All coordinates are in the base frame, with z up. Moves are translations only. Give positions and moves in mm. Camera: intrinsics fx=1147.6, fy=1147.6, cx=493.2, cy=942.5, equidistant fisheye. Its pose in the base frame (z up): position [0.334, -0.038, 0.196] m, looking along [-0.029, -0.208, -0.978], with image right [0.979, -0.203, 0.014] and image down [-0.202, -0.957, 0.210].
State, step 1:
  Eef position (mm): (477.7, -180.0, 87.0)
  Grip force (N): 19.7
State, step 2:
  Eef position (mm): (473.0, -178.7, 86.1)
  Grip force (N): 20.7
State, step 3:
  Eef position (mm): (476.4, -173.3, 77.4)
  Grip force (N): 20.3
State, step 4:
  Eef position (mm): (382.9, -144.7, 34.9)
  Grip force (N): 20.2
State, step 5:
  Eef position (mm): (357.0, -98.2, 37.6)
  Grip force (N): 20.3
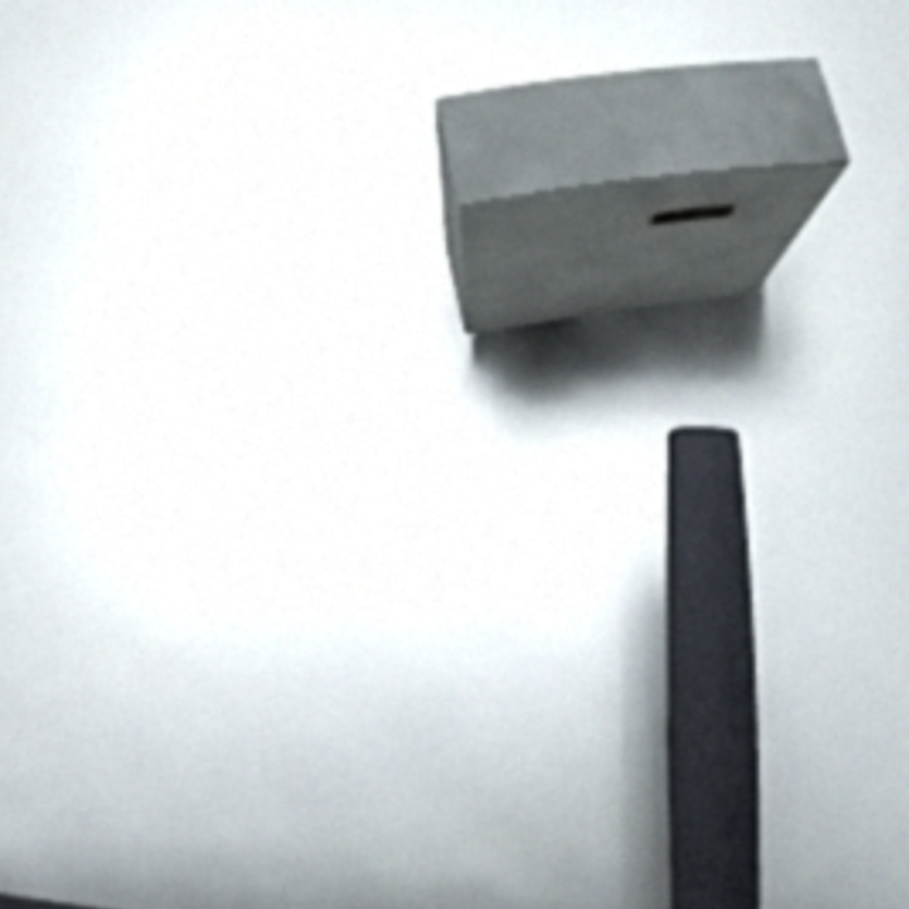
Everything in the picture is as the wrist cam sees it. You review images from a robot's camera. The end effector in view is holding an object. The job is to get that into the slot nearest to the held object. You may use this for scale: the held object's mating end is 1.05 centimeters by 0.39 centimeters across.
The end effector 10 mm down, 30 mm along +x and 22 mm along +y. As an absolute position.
(387.0, -76.2, 27.6)
